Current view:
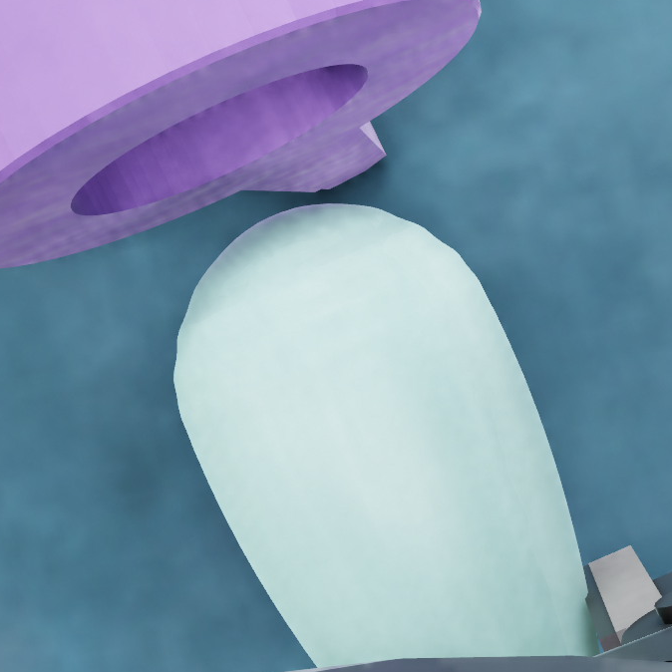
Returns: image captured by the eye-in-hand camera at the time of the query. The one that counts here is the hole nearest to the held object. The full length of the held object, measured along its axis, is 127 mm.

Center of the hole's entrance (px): (222, 142)
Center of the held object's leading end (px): (270, 216)
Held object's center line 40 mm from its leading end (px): (441, 583)
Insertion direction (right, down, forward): [-0.44, -0.90, 0.01]
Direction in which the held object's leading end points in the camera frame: [-0.41, -0.91, -0.09]
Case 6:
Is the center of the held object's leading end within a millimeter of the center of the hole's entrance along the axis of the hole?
No
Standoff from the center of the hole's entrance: 9.5 mm
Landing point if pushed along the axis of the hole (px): (227, 129)
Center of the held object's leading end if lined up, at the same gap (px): (263, 227)
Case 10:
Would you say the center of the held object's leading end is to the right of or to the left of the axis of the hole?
Right
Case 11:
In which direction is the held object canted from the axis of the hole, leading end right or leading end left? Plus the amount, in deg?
Right, 1°
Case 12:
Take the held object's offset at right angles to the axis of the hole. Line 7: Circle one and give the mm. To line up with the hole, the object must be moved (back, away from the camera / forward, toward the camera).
Back, away from the camera, 4.3 mm
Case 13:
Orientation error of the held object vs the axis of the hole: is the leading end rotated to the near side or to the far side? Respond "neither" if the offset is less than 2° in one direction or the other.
Near side
